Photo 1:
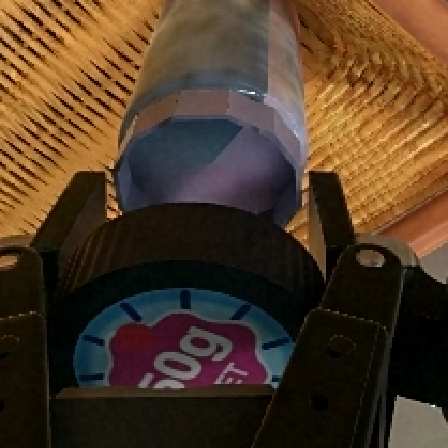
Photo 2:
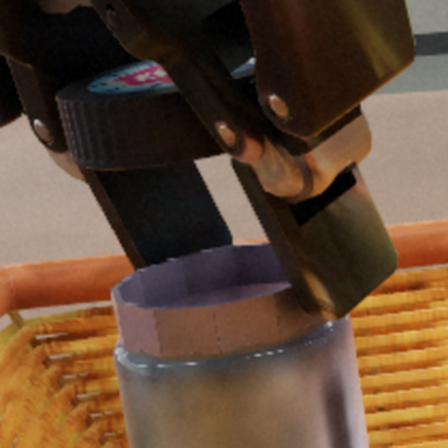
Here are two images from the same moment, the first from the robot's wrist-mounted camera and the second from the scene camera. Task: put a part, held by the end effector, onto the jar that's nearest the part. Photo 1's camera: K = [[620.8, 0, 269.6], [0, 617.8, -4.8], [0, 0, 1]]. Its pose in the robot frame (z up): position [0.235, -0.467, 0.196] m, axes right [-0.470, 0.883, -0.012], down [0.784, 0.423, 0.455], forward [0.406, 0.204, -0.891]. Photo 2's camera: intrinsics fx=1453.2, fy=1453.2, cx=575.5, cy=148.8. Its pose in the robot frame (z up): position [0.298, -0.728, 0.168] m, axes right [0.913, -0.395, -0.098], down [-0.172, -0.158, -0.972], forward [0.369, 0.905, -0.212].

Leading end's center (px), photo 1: [194, 303]
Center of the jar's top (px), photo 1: [208, 190]
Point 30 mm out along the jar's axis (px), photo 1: [192, 303]
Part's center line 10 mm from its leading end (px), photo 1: [188, 351]
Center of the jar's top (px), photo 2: [223, 272]
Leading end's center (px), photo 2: [203, 132]
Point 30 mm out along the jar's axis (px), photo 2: [201, 131]
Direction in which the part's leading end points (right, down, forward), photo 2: [0.15, 0.96, 0.24]
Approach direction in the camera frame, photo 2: [0.10, 0.97, 0.21]
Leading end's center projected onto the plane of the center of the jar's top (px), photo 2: [225, 271]
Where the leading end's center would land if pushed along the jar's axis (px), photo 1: [209, 192]

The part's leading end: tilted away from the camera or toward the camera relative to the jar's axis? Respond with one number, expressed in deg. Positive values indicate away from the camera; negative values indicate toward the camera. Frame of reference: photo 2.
+1

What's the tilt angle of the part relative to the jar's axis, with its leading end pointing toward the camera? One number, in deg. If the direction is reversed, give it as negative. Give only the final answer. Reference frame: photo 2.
-1

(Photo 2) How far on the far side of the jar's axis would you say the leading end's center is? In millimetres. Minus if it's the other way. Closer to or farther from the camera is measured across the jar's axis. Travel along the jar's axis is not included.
+1

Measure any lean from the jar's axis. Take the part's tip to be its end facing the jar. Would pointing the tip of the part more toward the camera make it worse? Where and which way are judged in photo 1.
No

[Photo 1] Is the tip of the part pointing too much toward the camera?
No
